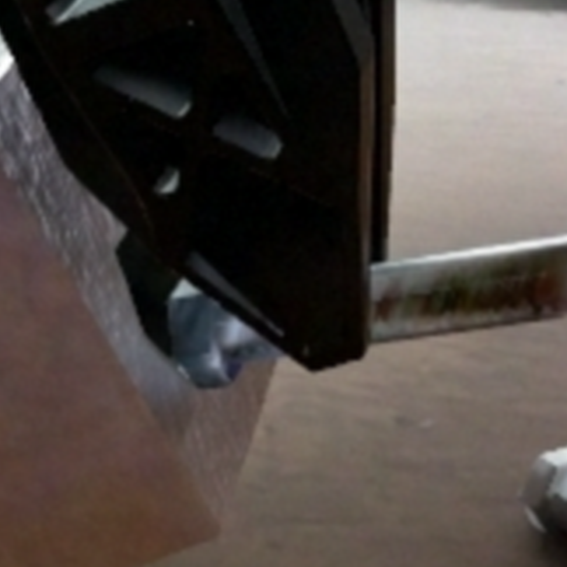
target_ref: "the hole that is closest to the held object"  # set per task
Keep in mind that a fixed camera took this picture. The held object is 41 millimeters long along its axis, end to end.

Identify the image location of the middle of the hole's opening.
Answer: (161, 298)
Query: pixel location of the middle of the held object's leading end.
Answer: (188, 331)
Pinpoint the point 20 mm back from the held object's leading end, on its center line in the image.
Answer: (380, 303)
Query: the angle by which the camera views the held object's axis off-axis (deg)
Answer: 67.4
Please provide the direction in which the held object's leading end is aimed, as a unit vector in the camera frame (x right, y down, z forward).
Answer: [-0.92, 0.12, 0.38]
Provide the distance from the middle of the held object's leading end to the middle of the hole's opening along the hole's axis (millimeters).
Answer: 2.6
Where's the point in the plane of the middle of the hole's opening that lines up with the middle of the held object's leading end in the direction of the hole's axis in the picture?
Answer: (166, 341)
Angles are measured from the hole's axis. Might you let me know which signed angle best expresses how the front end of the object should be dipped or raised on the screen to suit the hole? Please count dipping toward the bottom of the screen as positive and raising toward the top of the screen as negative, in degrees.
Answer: +13.9°
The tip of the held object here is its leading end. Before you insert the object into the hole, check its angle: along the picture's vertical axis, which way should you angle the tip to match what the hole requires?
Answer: Down
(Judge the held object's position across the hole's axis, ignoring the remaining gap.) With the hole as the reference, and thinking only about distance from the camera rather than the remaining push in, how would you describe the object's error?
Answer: Closer to the camera than the target
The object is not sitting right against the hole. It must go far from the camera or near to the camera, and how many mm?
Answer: Far from the camera, by 3.5 mm.
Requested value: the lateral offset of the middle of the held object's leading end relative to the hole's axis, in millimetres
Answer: 5.4
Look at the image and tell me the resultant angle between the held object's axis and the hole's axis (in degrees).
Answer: 14.1
